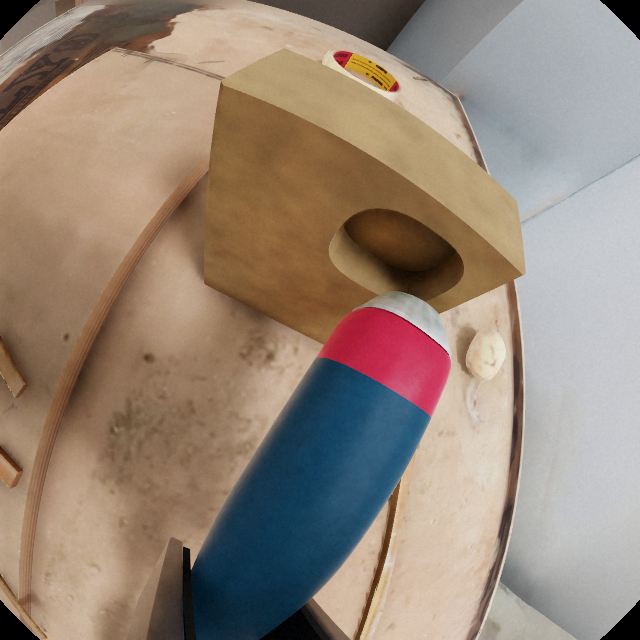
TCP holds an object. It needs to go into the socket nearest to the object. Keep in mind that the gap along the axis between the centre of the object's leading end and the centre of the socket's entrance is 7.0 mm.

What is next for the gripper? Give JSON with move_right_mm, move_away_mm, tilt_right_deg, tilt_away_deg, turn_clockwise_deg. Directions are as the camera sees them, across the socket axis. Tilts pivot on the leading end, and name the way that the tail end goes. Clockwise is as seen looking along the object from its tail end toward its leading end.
{"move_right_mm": -7.9, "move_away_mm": -8.3, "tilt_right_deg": 11, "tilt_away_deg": -6, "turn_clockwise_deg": 0}

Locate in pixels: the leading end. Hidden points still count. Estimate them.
(412, 308)

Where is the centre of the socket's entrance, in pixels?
(393, 263)

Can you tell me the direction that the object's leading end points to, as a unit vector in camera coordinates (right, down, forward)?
[0.51, -0.83, 0.25]

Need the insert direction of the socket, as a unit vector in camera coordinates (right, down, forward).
[0.34, -0.85, 0.40]

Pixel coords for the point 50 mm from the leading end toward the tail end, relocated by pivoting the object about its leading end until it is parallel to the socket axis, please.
(356, 495)

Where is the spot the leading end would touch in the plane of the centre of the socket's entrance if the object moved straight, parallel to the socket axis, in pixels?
(417, 288)

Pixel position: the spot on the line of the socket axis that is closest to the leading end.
(387, 284)
